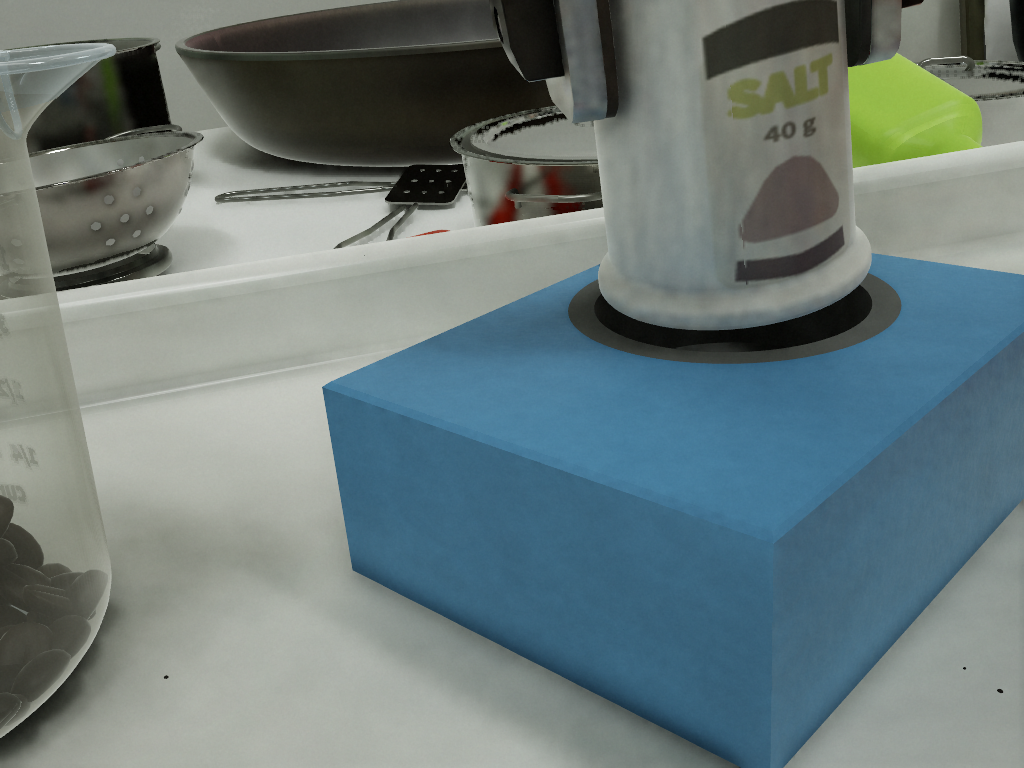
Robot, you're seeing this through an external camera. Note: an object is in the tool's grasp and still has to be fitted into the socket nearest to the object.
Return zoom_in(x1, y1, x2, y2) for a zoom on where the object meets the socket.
zoom_in(460, 0, 990, 530)
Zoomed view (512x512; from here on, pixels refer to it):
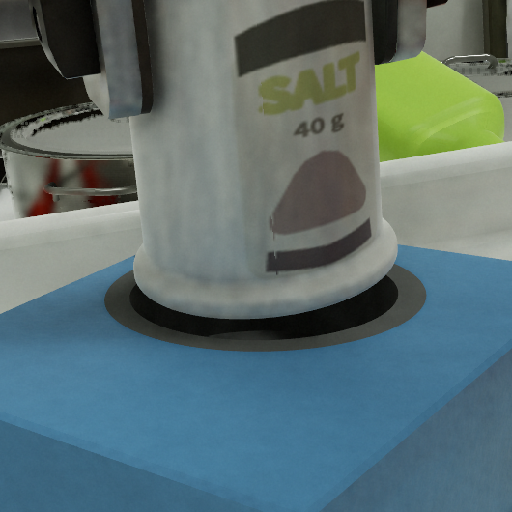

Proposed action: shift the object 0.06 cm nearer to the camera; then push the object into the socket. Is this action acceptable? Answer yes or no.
No. That move goes the wrong way. Swing the object's top 4 degrees to the right and 6 degrees further from the camera, pivoting on its leading end. Shift the object 0.06 cm further from the camera. Then push it straight in.

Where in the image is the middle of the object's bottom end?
x=262, y=263

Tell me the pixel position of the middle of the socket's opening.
x=260, y=290

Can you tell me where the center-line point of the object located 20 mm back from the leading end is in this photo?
x=253, y=152

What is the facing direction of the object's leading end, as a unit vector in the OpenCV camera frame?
[0.17, 0.87, 0.47]

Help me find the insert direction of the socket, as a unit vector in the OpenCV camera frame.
[0.08, 0.91, 0.40]

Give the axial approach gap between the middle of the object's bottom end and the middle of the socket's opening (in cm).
0.53

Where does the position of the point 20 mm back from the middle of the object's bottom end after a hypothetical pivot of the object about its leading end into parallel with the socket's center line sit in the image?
x=262, y=148
